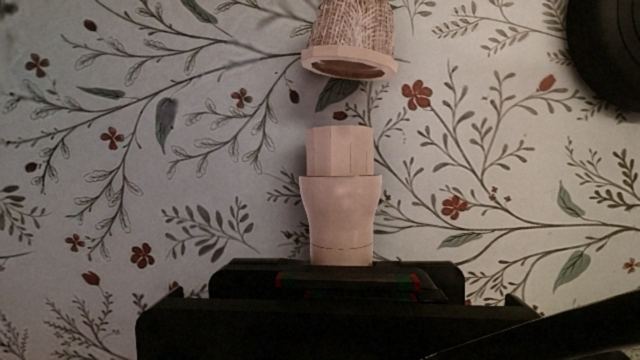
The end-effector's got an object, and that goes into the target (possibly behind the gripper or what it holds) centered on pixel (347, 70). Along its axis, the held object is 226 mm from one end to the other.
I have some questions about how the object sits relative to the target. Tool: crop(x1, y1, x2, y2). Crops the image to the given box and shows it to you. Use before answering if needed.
crop(140, 0, 480, 340)
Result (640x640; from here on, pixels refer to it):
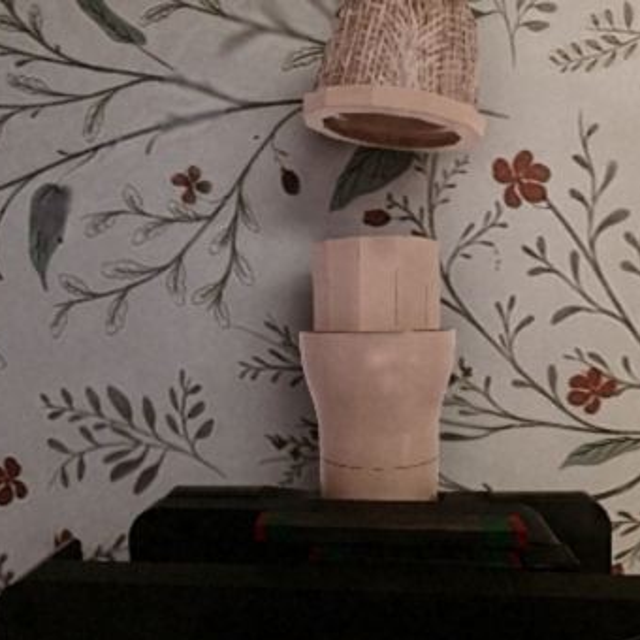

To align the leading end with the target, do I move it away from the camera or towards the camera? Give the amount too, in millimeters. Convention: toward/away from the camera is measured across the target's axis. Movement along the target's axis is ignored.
Can't tell exactly from this view: probably between 2.0 mm towards and 8.0 mm away. A closer look or another angle would help.

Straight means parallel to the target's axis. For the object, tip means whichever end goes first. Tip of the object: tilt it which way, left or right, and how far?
9.0° to the right

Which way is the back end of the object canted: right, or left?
It's canted right.

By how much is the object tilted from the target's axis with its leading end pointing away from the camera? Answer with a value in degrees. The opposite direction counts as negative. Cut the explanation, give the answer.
6.8

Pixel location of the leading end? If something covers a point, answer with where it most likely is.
(375, 245)

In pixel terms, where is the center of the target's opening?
(390, 132)

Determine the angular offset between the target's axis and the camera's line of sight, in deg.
77.9

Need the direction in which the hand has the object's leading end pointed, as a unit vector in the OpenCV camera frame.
[-0.02, -1.00, -0.04]

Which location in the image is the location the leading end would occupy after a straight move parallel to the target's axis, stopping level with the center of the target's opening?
(391, 131)
